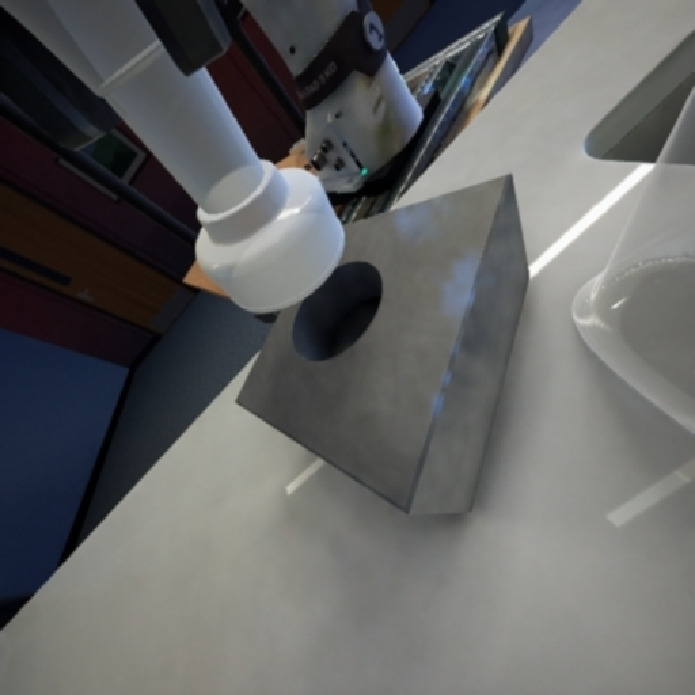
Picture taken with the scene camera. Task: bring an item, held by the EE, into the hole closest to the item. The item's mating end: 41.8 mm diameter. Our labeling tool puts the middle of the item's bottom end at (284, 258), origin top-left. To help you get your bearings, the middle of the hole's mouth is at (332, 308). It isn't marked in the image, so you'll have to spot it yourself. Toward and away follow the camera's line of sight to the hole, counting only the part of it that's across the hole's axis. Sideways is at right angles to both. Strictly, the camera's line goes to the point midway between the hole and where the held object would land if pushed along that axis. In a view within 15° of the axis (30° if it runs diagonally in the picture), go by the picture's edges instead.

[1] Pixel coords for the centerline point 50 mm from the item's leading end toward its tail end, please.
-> (115, 31)
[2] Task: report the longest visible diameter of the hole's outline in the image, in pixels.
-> 116 px
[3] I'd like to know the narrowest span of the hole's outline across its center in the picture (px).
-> 68 px
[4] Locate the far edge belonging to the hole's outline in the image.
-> (310, 289)
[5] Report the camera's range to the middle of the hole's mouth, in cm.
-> 9.6 cm
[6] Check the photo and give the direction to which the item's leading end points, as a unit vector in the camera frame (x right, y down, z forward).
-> [0.34, 0.45, 0.83]
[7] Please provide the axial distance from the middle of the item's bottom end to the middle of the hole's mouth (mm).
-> 23.1 mm
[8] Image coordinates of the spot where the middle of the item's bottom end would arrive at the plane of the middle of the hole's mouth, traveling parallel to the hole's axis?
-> (330, 298)
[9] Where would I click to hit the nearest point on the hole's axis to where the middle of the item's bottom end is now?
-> (284, 268)
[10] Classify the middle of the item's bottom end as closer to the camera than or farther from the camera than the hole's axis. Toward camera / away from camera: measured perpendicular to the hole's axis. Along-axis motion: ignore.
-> farther
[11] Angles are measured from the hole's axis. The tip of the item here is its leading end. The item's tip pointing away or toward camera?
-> away
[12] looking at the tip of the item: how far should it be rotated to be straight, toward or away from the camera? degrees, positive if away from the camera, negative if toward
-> -13°
